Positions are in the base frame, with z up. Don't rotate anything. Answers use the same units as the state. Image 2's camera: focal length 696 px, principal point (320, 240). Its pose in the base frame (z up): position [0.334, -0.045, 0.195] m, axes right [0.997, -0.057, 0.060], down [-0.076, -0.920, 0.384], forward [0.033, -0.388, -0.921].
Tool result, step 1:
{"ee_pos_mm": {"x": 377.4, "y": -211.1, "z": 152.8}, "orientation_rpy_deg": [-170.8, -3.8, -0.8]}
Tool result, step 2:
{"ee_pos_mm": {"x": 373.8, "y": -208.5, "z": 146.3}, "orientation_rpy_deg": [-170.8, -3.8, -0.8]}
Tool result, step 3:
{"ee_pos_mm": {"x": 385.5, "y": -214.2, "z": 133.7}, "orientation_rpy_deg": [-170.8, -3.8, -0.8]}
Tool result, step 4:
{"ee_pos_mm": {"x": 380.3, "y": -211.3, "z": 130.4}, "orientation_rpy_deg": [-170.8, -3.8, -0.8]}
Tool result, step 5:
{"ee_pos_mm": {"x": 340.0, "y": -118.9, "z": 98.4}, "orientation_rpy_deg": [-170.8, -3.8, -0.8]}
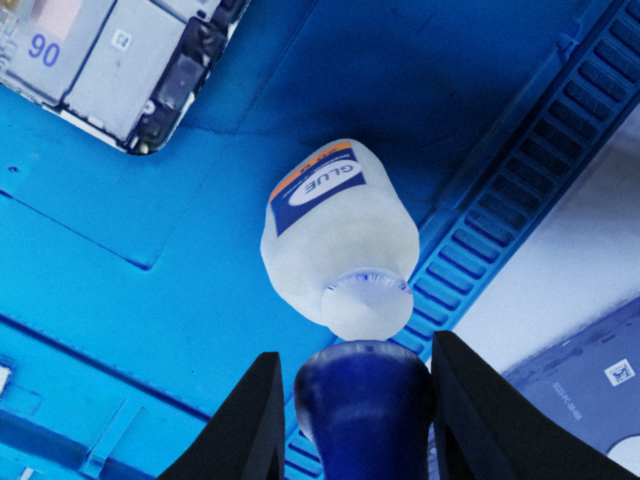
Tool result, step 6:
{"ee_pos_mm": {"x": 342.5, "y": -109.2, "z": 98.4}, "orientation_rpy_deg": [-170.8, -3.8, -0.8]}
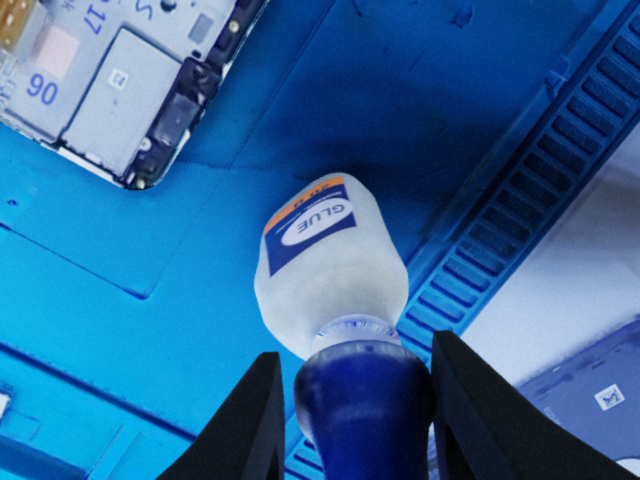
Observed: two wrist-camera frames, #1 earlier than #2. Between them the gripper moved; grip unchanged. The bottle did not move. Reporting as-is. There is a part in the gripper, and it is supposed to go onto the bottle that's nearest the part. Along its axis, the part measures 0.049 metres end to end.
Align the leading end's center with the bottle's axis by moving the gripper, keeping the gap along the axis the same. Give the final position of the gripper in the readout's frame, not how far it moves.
{"x": 343.6, "y": -116.1, "z": 98.4}

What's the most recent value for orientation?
[-170.8, -3.8, -0.8]

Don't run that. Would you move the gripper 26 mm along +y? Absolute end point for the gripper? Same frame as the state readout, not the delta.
{"x": 342.5, "y": -83.2, "z": 98.4}
